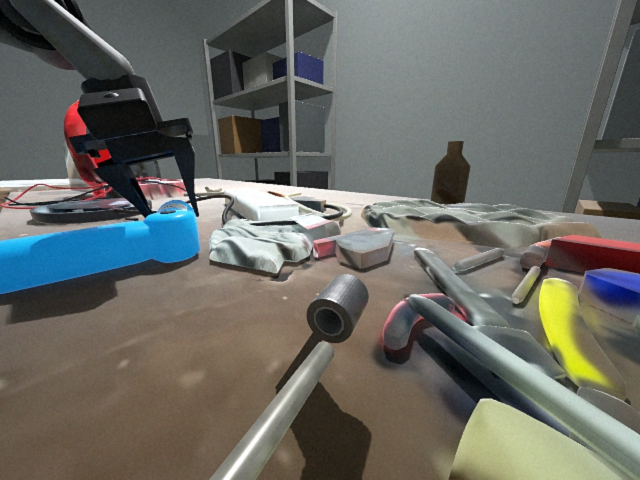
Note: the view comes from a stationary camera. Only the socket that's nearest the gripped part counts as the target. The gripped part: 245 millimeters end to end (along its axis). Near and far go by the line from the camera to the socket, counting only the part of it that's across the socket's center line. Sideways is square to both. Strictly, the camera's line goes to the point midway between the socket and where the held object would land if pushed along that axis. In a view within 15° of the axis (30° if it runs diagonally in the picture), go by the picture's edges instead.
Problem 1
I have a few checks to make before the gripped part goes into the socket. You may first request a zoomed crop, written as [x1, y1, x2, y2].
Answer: [260, 270, 430, 440]
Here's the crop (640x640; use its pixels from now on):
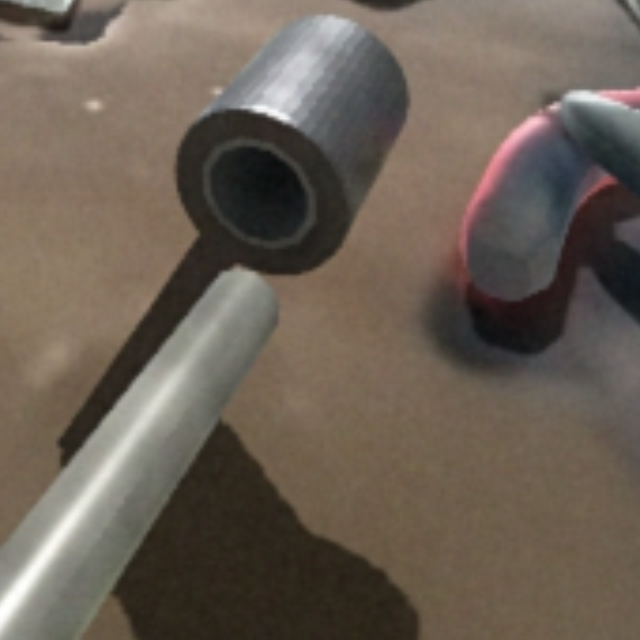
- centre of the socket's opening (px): [257, 193]
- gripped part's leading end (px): [245, 304]
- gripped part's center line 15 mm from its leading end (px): [138, 453]
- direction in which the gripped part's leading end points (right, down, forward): [0.40, -0.15, 0.90]
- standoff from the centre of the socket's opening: 13.9 mm
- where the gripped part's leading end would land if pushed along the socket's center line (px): [312, 193]
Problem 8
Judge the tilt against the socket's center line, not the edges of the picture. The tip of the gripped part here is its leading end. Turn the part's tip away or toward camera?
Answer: toward
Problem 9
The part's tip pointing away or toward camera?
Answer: away
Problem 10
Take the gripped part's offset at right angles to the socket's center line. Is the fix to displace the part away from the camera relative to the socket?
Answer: Yes
